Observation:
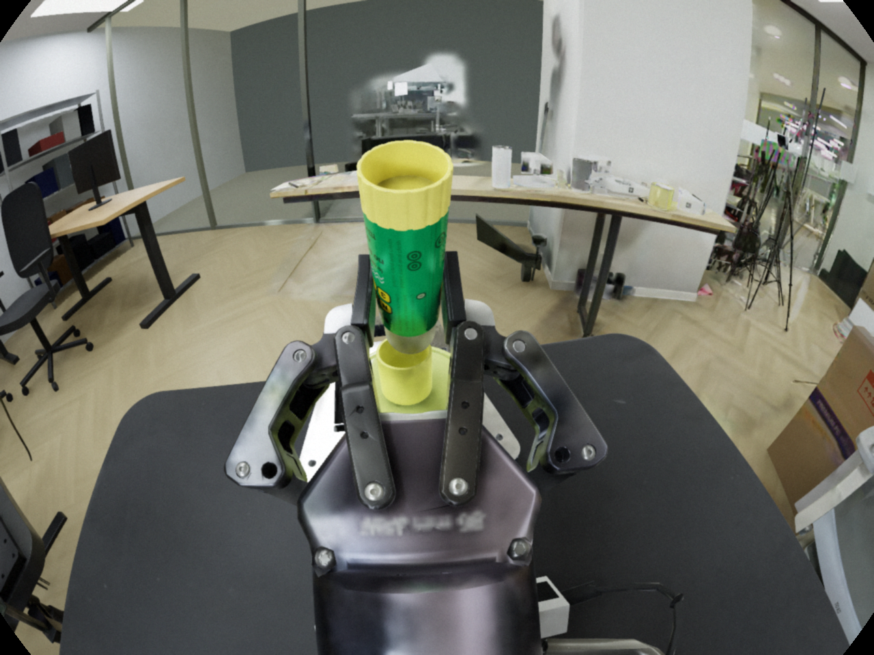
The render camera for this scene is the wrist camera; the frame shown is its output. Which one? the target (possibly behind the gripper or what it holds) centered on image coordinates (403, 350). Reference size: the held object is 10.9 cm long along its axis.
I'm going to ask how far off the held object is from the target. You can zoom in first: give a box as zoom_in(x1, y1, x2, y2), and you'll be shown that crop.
zoom_in(260, 150, 570, 460)
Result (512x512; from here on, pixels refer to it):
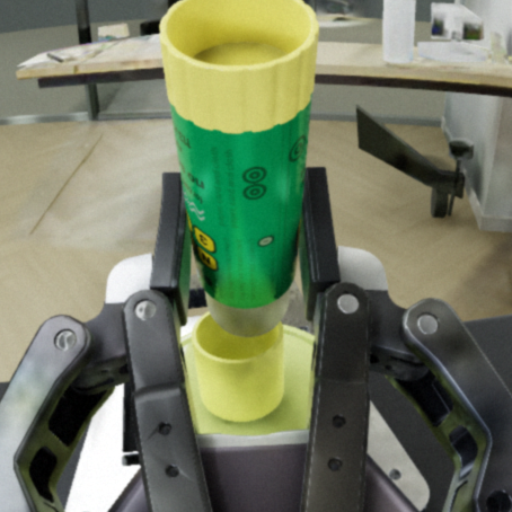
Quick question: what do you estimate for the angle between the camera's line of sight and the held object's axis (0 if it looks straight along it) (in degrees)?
28.9
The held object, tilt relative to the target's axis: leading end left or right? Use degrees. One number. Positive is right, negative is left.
-0.1
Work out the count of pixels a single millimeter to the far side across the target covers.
1.9
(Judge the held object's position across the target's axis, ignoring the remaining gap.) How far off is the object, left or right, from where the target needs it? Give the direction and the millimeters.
4.2 mm right
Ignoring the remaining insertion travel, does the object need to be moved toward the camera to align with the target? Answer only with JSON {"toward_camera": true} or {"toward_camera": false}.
{"toward_camera": true}
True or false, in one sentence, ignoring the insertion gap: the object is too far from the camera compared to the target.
True, it is too far from the camera.
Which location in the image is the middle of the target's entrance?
(237, 331)
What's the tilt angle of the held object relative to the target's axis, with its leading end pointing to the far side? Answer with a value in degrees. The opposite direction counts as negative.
+23.4
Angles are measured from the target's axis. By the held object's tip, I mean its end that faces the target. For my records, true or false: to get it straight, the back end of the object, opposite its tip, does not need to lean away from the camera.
False
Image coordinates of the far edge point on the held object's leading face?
(245, 273)
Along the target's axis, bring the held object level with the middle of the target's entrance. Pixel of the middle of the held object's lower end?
(249, 320)
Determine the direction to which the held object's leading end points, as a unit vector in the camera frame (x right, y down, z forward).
[-0.04, 0.50, 0.86]
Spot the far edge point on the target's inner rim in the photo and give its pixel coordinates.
(235, 306)
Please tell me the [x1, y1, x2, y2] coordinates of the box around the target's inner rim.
[196, 306, 279, 359]
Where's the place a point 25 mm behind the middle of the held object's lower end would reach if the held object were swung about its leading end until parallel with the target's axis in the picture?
(244, 241)
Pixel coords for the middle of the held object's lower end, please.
(248, 305)
